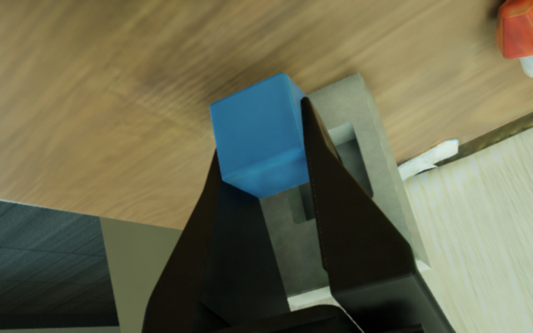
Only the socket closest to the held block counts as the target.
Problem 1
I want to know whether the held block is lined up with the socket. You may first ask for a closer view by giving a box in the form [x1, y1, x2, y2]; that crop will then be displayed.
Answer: [240, 50, 430, 240]
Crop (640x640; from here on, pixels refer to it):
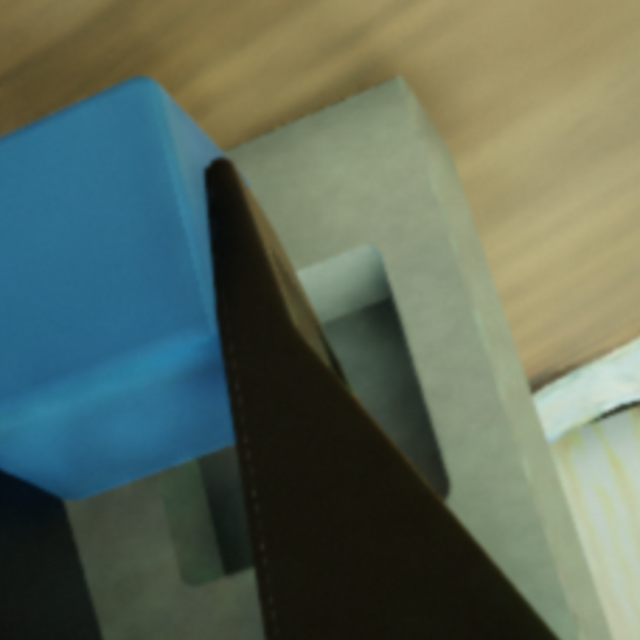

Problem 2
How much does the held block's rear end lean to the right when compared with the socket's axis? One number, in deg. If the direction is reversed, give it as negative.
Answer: 1

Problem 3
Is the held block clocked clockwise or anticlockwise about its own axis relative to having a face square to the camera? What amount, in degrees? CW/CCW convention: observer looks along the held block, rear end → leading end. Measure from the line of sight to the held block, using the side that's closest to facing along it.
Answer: Clockwise, 35°

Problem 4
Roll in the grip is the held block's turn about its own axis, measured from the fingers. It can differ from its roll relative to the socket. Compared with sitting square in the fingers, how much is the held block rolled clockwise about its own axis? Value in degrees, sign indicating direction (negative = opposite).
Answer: -1
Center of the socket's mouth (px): (280, 414)
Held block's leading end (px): (160, 340)
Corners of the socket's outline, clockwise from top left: (127, 339), (376, 239), (454, 498), (183, 591)
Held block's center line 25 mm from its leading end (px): (60, 263)
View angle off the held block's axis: 30°
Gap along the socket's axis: 29.2 mm
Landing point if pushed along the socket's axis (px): (254, 415)
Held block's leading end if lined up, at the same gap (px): (189, 338)
